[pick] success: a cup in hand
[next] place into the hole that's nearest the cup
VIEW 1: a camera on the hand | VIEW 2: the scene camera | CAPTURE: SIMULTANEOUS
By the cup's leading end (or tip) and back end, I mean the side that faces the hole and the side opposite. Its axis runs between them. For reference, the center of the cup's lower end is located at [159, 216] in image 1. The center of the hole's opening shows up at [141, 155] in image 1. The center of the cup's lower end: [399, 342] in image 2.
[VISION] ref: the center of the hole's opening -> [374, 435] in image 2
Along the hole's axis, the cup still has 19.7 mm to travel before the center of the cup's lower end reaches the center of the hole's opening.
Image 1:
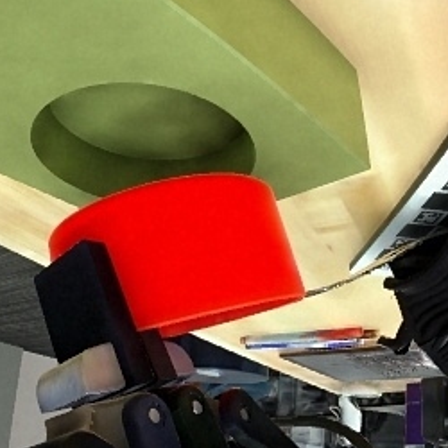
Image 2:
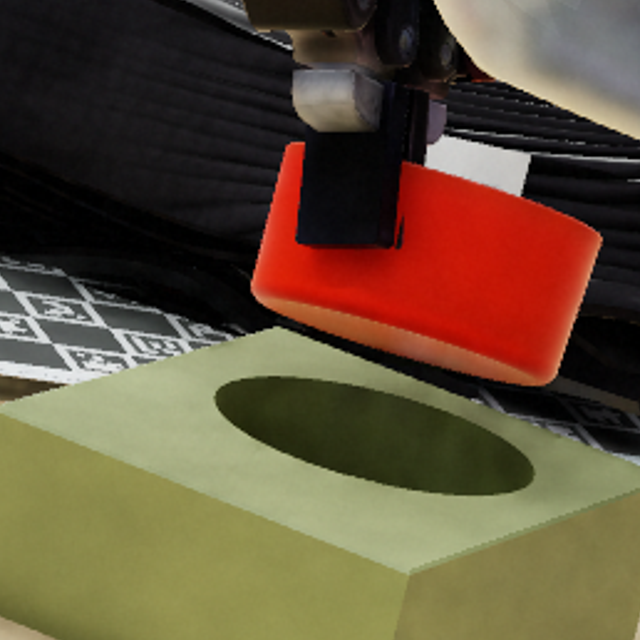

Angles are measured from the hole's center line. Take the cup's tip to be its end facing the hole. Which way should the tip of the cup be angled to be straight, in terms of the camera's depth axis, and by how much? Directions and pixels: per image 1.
Away from the camera, 7.6°

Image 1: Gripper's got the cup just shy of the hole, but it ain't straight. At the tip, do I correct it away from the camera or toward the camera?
Away

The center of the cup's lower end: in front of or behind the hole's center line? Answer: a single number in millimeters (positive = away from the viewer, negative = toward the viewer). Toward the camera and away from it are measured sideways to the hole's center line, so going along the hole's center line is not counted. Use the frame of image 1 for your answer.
2.4

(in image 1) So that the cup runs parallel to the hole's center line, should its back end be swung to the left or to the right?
Left

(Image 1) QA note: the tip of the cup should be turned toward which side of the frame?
Right
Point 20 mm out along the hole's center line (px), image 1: [134, 211]
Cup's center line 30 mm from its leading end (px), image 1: [182, 311]
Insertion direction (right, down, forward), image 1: [0.10, -0.91, 0.40]
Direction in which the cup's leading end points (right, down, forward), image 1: [-0.22, -0.94, 0.25]
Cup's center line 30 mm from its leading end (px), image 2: [438, 213]
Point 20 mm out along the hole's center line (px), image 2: [396, 350]
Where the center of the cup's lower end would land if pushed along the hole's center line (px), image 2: [378, 425]
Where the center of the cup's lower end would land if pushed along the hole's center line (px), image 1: [165, 162]
